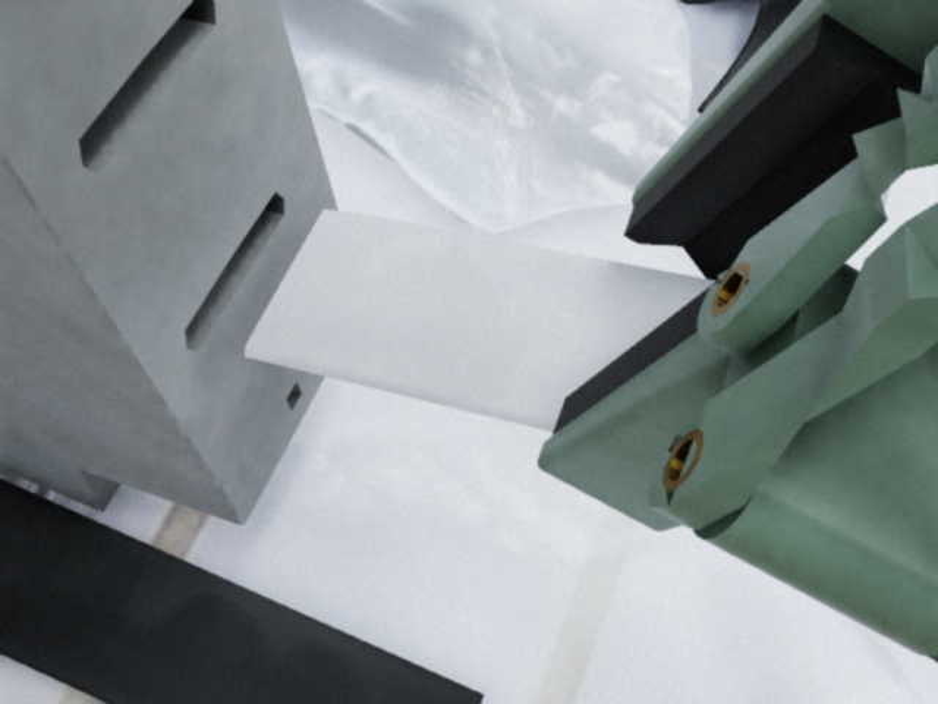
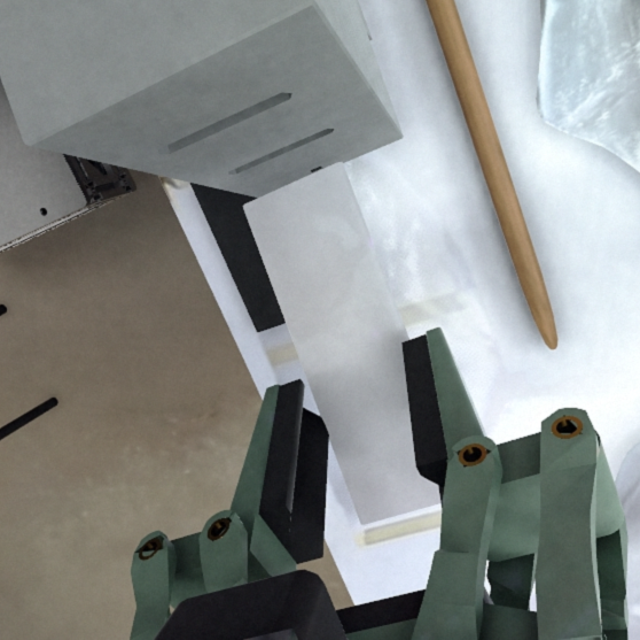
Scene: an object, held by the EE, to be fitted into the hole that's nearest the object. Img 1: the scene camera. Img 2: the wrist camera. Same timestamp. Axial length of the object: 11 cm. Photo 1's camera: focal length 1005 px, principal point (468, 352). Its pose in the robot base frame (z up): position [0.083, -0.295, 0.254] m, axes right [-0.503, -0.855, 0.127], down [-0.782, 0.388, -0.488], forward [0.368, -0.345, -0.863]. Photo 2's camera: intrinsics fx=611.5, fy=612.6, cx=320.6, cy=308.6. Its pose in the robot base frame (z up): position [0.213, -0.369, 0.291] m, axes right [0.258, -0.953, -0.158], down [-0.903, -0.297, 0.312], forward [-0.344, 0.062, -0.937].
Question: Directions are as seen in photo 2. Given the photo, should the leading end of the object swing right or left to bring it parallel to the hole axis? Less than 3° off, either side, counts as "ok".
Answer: ok
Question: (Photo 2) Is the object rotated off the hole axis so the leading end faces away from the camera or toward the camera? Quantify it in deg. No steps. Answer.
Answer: away, 2.8°
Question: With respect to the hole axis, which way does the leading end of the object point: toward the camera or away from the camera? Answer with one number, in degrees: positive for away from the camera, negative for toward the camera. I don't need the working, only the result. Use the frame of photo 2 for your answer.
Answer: 2.8
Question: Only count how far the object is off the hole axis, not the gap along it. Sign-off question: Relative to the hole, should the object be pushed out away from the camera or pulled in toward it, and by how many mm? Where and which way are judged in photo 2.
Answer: Out away from the camera, 1 mm
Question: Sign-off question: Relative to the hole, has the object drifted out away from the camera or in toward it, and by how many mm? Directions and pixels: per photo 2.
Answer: In toward the camera, 1 mm
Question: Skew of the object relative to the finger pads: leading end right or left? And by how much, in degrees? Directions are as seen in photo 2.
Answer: left, 0.2°
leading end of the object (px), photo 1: (288, 279)
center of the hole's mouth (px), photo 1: (237, 268)
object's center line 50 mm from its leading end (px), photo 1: (546, 334)
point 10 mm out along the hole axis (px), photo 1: (283, 281)
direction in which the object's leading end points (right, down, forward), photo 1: [-0.93, -0.21, 0.30]
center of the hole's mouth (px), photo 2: (279, 152)
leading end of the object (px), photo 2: (291, 184)
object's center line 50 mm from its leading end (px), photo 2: (345, 330)
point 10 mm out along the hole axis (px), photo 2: (290, 181)
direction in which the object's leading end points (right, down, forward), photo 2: [-0.35, -0.94, 0.04]
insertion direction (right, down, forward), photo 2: [-0.34, -0.94, -0.01]
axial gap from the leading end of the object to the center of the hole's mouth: 0.011 m
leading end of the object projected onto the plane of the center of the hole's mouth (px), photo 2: (279, 151)
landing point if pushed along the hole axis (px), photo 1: (236, 265)
